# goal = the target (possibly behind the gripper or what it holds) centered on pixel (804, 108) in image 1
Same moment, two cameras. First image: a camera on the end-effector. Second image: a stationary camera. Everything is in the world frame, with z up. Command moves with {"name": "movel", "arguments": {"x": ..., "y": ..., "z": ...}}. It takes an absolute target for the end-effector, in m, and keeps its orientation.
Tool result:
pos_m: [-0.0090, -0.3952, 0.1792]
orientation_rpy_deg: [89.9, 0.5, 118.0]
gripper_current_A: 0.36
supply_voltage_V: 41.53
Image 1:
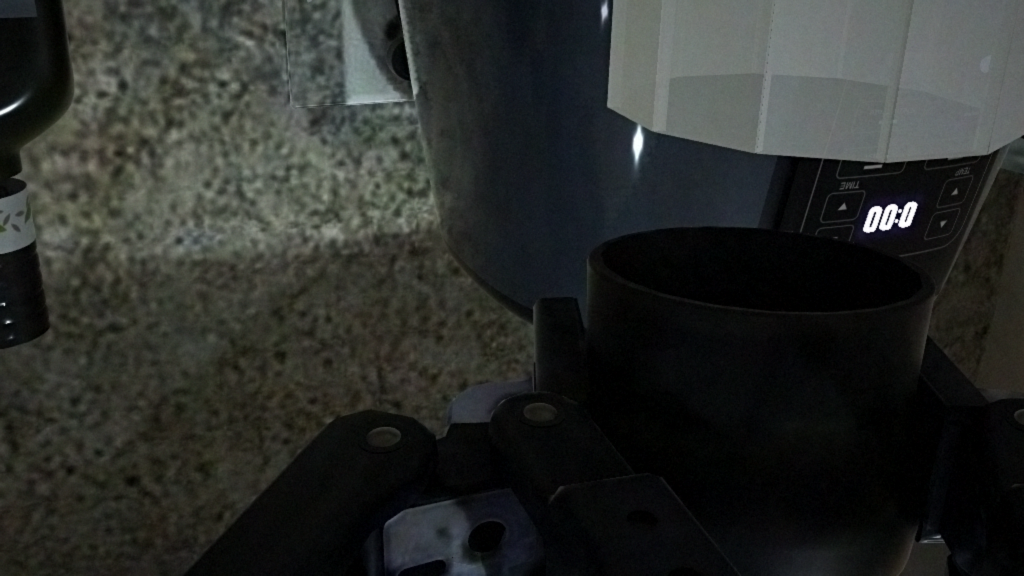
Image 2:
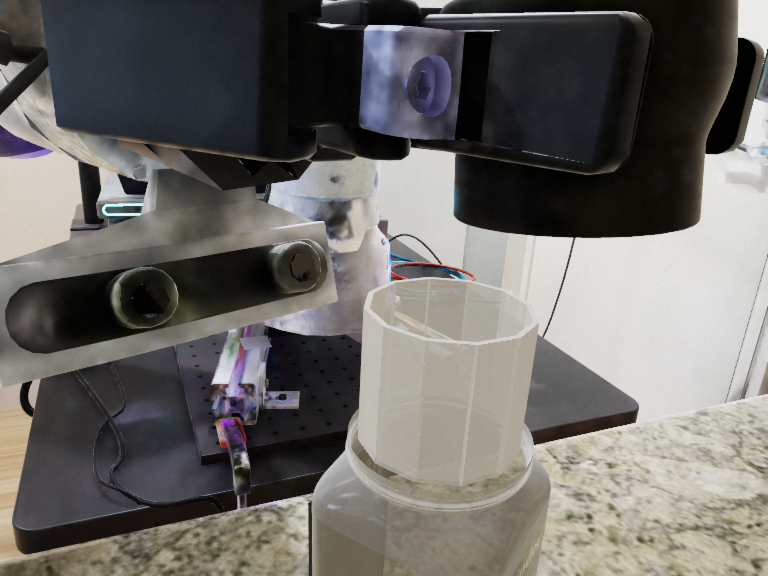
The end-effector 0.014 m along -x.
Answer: {"name": "movel", "arguments": {"x": -0.0230, "y": -0.3952, "z": 0.1792}}
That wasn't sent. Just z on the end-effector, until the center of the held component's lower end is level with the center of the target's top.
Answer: {"name": "movel", "arguments": {"x": -0.0090, "y": -0.3952, "z": 0.1522}}
